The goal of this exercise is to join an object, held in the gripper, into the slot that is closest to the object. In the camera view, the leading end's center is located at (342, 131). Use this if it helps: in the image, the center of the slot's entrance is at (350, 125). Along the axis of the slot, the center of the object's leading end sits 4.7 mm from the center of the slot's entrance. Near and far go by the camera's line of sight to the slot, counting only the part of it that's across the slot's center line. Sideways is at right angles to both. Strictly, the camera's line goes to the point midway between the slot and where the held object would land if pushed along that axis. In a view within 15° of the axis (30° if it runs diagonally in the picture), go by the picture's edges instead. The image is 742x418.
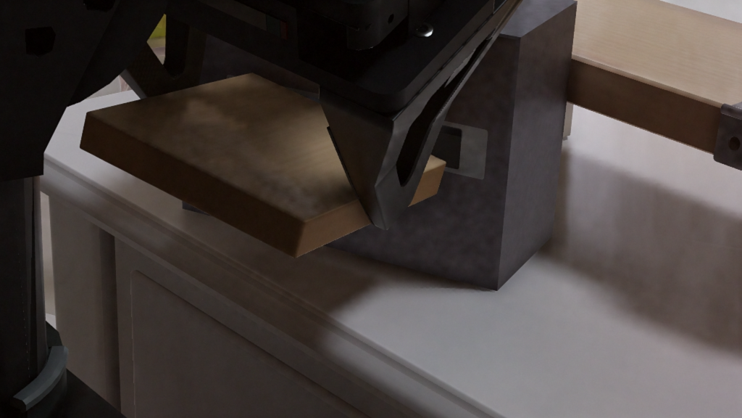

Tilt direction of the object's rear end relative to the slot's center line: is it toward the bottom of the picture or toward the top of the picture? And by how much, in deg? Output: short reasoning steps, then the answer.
Leading end at (342, 131)
50 mm back along its center line: (251, 161)
If it were straight, that would be at (257, 183)
The difference has a component of 22.0 px toward the top of the picture
At about 3.62 px/mm, that's 22.0 / 3.62 = 6.1 mm
Its rear end leans asin(6.1 / 50) = 7° that way, so its leading end points toward the bottom of the picture
Answer: up, 7°
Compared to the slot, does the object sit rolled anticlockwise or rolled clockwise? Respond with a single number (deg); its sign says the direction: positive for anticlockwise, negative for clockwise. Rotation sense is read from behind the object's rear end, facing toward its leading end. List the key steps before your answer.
Across its leading end, its midline runs from (337, 147) to (346, 115)
Matched to the slot, that would run from (340, 148) to (343, 114)
So it's rolled about 11° clockwise
Answer: -11
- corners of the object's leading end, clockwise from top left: (252, 71), (447, 161), (437, 194), (244, 103)
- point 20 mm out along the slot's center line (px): (319, 144)
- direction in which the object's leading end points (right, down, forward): [0.49, -0.21, 0.85]
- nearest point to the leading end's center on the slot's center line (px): (343, 129)
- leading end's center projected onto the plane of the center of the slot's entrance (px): (349, 127)
